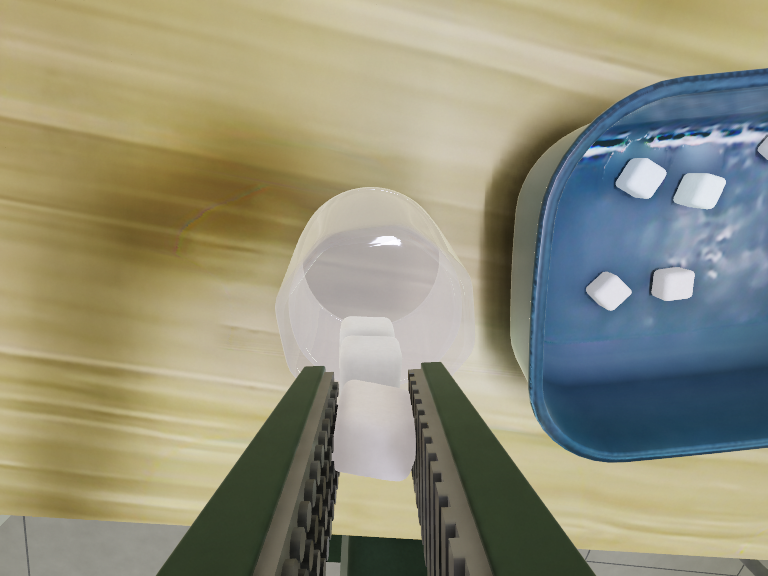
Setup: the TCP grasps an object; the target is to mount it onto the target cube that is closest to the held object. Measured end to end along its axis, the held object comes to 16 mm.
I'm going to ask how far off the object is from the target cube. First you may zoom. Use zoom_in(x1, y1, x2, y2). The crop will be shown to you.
zoom_in(260, 280, 470, 490)
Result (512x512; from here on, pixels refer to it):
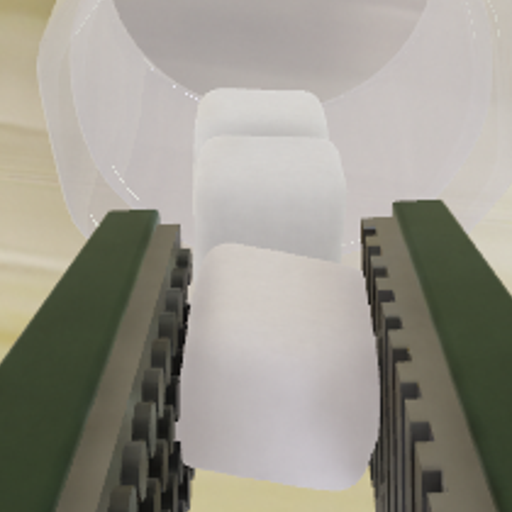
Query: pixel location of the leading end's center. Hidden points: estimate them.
[280, 304]
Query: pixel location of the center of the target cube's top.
[269, 248]
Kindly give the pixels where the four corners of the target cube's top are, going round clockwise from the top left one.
[201, 181], [345, 186], [334, 311], [196, 308]
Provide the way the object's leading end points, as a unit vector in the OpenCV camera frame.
[-0.03, -0.27, 0.96]
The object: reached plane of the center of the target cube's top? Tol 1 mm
No
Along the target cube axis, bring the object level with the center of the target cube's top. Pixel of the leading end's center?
[276, 230]
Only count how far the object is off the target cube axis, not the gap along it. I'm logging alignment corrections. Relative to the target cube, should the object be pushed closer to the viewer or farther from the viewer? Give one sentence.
It should be pushed farther from the viewer.
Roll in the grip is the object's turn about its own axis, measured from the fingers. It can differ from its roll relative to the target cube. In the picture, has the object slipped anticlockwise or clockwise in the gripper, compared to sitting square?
clockwise
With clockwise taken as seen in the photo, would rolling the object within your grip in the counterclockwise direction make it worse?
No
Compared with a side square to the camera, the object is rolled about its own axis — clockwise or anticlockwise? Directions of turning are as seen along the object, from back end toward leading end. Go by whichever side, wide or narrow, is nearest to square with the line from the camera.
Clockwise
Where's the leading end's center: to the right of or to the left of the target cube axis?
Right
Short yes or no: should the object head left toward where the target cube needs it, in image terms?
Yes
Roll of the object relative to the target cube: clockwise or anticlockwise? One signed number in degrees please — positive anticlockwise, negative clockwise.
-10
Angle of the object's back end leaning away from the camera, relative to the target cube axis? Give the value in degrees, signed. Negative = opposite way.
-1
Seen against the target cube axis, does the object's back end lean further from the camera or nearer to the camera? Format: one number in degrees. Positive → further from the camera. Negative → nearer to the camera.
-1
